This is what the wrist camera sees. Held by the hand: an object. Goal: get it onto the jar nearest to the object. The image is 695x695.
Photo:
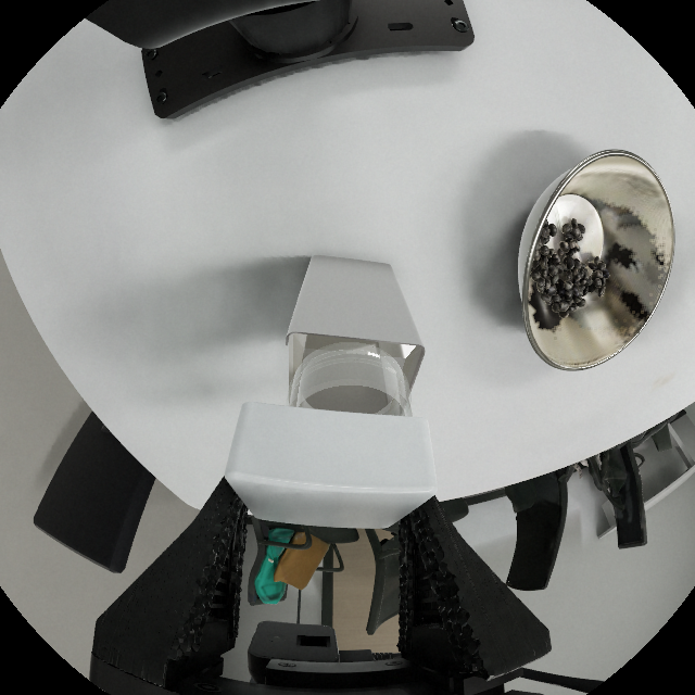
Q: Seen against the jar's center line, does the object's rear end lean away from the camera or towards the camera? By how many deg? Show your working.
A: If it were straight, the object would be seen about 56° from end-on
It's seen about 66° from end-on
Its rear end leans 66 - 56 = 10° away from the camera, so its leading end points towards the camera
So: away, 10°
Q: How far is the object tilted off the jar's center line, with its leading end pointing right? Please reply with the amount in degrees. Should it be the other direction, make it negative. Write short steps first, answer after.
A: Leading end at (329, 451)
20 mm back along its center line: (326, 501)
If it were straight, that would be at (327, 498)
The difference has a component of 1.5 px left
At about 2.92 px/mm, that's 1.5 / 2.92 = 0.5 mm
Its rear end leans asin(0.5 / 20) = 1° that way, so its leading end points right
So: 1
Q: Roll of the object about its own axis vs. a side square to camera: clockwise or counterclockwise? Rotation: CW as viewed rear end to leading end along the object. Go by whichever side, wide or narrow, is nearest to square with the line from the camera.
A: clockwise
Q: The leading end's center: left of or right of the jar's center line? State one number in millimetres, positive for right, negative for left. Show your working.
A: Leading end at (329, 451), jar at (349, 425)
Gap along the axis ≈ 13.5 mm
Pushed straight on, it lands at (330, 424)
Its miss has a component of 19.0 px left
Scale that way ≈ 2.44 px/mm
Offset = 19.0 / 2.44 = 7.8 mm
So: -7.8
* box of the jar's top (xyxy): [286, 379, 411, 458]
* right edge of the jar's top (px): (411, 424)
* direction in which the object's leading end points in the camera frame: [0.02, -0.71, 0.71]
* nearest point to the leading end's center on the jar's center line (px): (350, 452)
